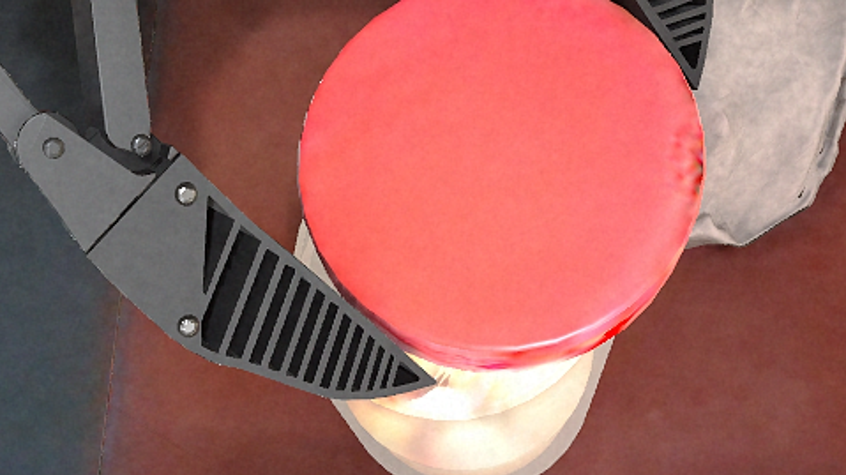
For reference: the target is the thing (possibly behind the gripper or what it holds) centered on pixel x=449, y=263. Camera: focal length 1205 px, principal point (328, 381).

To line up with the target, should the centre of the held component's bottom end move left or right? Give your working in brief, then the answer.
Bottom at (496, 187), target at (449, 263)
Gap along the axis ≈ 16.0 mm
Pushed straight on, it lands at (497, 216)
Its miss has a component of 51.1 px right
Scale that way ≈ 4.99 px/mm
Offset = 51.1 / 4.99 = 10.2 mm
Answer: left

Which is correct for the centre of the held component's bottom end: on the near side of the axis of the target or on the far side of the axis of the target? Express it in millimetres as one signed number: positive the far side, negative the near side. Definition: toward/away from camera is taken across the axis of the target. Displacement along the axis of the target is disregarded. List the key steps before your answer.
Bottom at (496, 187), target at (449, 263)
Gap along the axis ≈ 16.0 mm
Pushed straight on, it lands at (497, 216)
Its miss has a component of 43.3 px to the far side
Scale that way ≈ 4.71 px/mm
Offset = 43.3 / 4.71 = 9.2 mm
Answer: +9.2
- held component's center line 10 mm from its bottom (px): (496, 167)
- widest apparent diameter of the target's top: 322 px
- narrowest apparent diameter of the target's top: 301 px
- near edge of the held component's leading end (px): (511, 373)
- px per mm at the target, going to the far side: 4.7
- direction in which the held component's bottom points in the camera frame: [0.13, 0.19, 0.97]
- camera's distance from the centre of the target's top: 24.6 cm
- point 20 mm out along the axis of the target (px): (444, 231)
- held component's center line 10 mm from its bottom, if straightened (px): (496, 166)
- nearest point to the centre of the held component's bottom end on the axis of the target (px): (445, 238)
